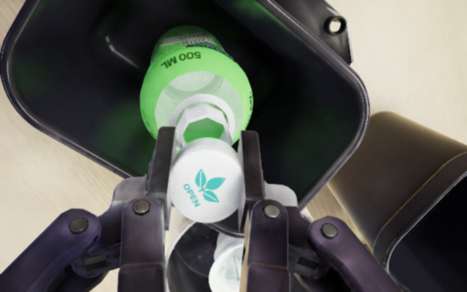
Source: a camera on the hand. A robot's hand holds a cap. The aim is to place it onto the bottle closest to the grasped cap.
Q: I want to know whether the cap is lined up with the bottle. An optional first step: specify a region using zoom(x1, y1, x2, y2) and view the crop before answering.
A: zoom(120, 90, 270, 240)
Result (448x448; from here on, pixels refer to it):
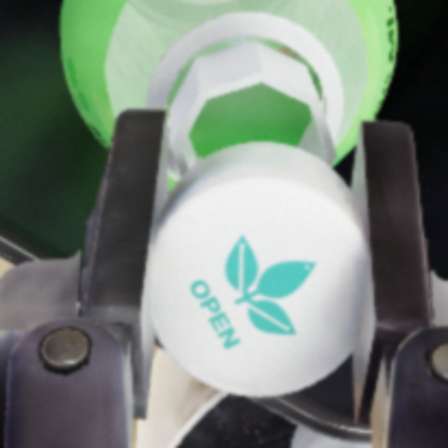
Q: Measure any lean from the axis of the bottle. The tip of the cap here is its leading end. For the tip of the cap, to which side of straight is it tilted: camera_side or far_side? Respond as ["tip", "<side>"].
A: ["tip", "far_side"]
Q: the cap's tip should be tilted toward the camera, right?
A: yes
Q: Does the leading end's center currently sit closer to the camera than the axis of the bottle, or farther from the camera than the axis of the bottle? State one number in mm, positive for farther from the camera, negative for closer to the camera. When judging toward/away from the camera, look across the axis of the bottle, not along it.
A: 10
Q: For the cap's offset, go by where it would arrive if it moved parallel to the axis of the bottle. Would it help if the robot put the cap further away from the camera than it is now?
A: No
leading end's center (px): (260, 242)
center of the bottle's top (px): (255, 151)
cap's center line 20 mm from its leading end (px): (260, 288)
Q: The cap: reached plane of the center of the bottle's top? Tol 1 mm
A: no
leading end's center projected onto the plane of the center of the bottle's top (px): (256, 217)
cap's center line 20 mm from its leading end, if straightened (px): (273, 311)
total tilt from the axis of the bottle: 10°
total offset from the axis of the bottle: 11 mm
